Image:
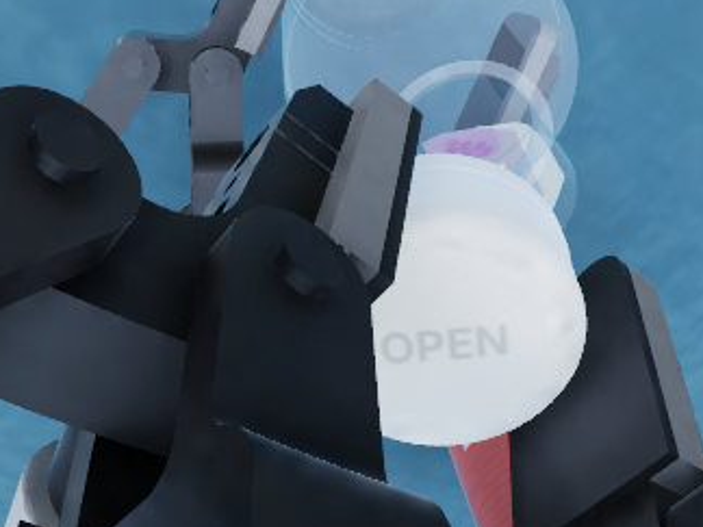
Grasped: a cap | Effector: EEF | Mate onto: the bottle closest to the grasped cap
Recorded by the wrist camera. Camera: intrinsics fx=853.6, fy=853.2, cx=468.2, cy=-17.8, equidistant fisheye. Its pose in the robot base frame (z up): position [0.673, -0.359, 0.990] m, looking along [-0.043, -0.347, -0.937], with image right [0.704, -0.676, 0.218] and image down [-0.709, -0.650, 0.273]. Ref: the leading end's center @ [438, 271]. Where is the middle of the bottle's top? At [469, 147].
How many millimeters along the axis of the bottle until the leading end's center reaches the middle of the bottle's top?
35 mm
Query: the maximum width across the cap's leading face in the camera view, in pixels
257 px
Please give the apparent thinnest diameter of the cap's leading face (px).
220 px
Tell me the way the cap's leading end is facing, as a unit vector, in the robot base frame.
[0.03, -0.18, -0.98]
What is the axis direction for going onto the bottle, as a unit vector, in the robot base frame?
[0.00, 0.00, -1.00]
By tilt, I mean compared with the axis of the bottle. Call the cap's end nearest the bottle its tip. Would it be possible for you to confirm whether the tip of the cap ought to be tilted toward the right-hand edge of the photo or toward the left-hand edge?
It ought to be tilted toward the left-hand edge.
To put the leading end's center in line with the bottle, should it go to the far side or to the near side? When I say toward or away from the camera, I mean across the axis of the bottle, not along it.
Far side
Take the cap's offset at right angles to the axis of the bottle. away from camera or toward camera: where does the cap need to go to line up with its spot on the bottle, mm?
away from camera, 5 mm
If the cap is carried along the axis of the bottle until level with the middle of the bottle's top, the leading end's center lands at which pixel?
[398, 148]
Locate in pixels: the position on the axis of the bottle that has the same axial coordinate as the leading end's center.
[528, 265]
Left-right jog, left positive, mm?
-11 mm
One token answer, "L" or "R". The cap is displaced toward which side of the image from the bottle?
L
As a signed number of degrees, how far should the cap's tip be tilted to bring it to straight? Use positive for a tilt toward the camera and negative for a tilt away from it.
+9°
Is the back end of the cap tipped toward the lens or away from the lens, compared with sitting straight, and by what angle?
Toward the lens, 9°
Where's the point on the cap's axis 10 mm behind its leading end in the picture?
[441, 311]
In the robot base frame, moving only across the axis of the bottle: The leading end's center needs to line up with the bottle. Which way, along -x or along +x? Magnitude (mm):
+x, 8 mm
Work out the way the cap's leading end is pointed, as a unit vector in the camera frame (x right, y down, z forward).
[-0.07, -0.17, 0.98]
